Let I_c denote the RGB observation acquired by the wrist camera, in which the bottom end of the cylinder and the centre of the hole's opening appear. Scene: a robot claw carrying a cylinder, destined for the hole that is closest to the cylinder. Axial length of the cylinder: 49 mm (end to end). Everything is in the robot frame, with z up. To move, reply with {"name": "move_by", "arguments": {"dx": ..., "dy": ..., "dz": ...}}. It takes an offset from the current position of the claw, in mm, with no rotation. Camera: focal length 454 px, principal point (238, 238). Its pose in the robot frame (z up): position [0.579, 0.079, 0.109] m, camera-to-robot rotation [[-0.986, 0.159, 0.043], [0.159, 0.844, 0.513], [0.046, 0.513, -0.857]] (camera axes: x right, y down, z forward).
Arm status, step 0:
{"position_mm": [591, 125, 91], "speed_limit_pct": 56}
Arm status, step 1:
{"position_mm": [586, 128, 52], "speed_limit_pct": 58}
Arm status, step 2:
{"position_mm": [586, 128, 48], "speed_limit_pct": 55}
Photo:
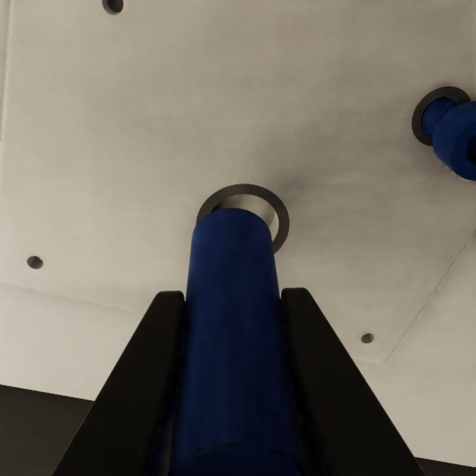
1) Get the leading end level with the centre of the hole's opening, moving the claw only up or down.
{"name": "move_by", "arguments": {"dx": 0, "dy": 0, "dz": -13}}
